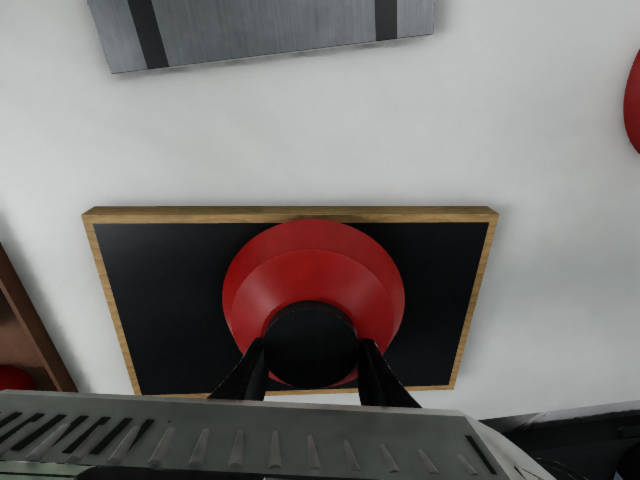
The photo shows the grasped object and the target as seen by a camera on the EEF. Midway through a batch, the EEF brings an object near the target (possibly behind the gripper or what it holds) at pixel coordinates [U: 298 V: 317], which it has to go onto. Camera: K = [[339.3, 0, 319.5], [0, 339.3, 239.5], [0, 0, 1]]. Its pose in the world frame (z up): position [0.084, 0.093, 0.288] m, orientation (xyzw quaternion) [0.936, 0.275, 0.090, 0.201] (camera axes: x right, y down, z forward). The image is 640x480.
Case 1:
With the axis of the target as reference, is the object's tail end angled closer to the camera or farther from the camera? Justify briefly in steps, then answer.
If it were straight, the object would be seen about 36° from end-on
It's seen about 32° from end-on
Its tail end leans 36 - 32 = 4° closer to the camera, so its leading end points farther from the camera
Answer: closer

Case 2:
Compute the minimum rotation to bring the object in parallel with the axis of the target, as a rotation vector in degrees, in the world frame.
[2, 6, 0]

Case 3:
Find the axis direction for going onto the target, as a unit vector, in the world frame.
[0.00, 0.00, -1.00]

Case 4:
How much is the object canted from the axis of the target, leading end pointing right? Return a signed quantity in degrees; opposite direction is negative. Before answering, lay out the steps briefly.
Leading end at (313, 305)
30 mm back along its center line: (311, 338)
If it were straight, that would be at (315, 341)
The difference has a component of 4.2 px left
At about 2.0 px/mm, that's 4.2 / 2.0 = 2.1 mm
Its tail end leans asin(2.1 / 30) = 4° that way, so its leading end points right
Answer: 4

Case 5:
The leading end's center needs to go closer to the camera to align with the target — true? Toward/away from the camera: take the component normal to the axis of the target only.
no

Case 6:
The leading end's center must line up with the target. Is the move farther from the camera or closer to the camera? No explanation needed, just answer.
farther

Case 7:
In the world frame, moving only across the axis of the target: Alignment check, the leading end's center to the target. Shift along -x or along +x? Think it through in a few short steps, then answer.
Move right ≈ -9.0 mm, along [0.83, 0.56, 0.00]
Move farther from the camera ≈ 18.0 mm, along [0.56, -0.83, 0.00]
x: -9.0 × 0.83 + 18.0 × 0.56 = 2.6 mm
Answer: +x

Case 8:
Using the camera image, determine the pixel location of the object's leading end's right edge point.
(404, 305)

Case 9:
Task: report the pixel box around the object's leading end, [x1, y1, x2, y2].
[222, 218, 404, 377]

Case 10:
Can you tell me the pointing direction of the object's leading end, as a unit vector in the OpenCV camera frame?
[0.01, -0.35, 0.94]

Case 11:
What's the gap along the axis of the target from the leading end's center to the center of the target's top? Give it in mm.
13.1 mm

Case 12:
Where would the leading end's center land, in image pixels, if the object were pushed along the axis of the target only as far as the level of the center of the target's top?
(312, 293)

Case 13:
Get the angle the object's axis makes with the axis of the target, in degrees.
6°
